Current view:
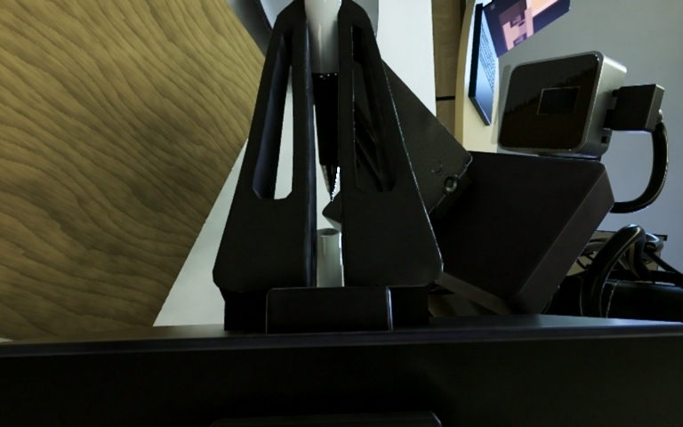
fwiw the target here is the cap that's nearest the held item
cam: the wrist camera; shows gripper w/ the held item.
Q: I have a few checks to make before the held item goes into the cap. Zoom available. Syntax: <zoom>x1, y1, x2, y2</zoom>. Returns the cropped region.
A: <zoom>240, 90, 450, 300</zoom>
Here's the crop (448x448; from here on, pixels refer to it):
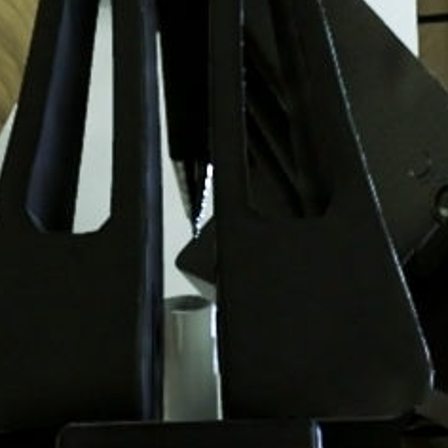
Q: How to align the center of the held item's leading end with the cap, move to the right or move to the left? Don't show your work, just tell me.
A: left
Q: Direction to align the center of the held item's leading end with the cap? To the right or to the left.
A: left
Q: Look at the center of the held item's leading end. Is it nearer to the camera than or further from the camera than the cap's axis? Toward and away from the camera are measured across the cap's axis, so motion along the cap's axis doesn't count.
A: nearer
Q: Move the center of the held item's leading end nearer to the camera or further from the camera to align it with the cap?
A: further
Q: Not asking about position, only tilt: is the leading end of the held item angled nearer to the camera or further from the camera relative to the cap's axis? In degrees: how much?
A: further, 9 deg
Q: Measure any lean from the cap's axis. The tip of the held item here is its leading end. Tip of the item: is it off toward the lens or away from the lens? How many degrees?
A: Away from the lens, 9°
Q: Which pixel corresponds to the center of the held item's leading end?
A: (195,240)
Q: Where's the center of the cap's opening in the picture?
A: (186,303)
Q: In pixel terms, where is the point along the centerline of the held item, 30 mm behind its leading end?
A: (186,24)
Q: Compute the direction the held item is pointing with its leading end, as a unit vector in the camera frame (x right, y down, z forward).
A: [0.03, 0.91, 0.42]
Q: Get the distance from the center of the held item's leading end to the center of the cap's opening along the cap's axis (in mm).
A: 12 mm
